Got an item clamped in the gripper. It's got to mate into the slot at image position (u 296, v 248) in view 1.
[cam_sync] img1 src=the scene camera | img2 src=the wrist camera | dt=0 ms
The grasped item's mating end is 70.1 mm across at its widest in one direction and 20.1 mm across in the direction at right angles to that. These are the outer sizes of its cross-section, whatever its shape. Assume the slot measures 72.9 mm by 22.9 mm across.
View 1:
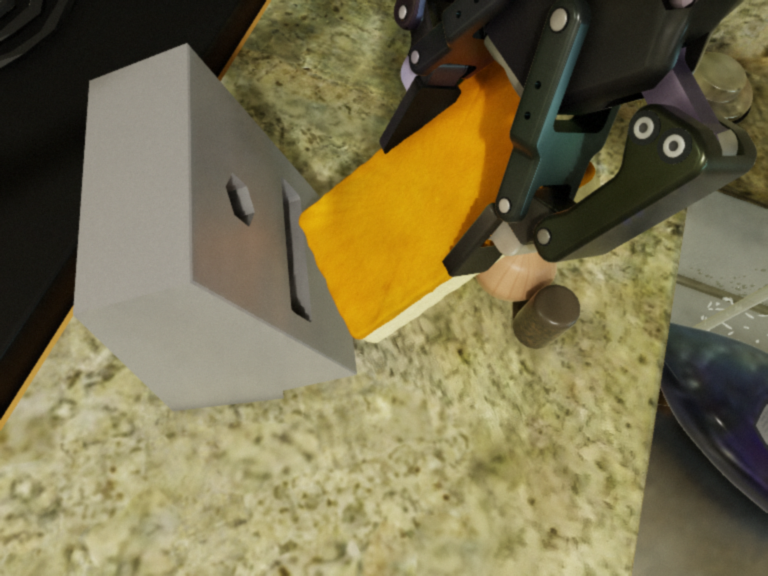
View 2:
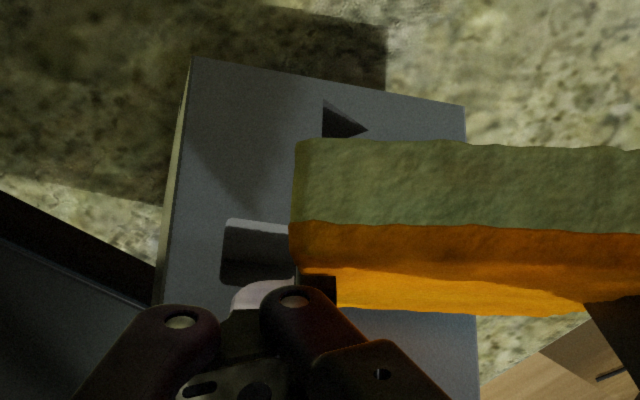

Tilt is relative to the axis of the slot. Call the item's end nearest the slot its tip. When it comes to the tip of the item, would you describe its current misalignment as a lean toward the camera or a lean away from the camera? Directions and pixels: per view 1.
Away

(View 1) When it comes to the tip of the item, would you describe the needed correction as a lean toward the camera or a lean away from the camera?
Toward

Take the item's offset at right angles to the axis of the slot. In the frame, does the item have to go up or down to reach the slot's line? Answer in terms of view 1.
It has to go up in the frame.

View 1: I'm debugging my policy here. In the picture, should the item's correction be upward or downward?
Upward

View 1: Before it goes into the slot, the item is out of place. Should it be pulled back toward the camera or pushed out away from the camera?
Pushed out

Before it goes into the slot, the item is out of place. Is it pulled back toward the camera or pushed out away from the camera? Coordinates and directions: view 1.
Pulled back

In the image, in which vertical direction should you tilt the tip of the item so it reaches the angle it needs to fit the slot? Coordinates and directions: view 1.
Up

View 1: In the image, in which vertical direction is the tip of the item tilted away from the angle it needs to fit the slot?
Down

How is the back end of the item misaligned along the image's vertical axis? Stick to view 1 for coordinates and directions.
Tilted up
